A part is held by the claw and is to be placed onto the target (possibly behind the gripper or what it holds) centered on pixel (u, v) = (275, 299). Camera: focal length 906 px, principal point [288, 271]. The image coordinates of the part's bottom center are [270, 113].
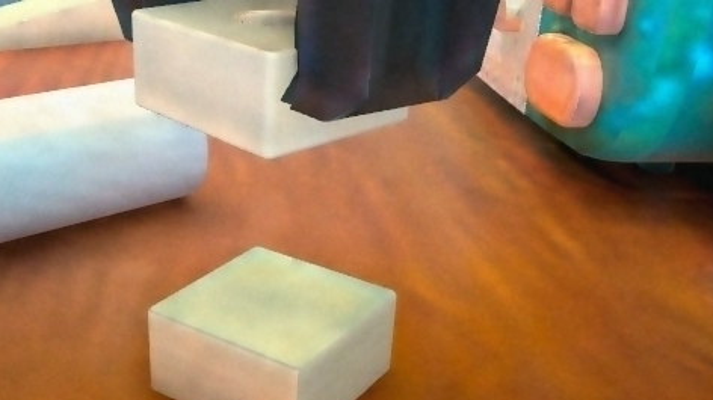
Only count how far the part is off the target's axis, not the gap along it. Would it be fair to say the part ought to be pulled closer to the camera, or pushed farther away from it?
pulled
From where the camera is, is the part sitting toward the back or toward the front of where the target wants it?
back
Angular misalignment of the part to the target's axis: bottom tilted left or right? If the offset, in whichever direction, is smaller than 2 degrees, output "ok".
ok
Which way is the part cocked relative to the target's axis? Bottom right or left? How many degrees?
0 degrees
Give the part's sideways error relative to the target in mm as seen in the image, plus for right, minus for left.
-1.5 mm
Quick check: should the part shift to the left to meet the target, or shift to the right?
It should shift to the right.
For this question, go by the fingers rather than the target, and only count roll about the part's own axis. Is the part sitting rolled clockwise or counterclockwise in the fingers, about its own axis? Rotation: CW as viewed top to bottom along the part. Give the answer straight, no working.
counterclockwise
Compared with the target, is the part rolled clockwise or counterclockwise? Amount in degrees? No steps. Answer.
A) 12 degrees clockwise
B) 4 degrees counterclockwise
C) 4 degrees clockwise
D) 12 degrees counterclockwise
A
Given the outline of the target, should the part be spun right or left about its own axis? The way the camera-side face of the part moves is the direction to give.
right
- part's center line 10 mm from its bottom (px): [272, 48]
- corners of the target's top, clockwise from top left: [142, 307], [256, 243], [401, 290], [300, 371]
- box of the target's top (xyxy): [142, 243, 401, 371]
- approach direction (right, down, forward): [-0.03, 0.89, 0.46]
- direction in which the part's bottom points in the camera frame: [-0.04, 0.89, 0.46]
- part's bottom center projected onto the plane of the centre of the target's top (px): [266, 278]
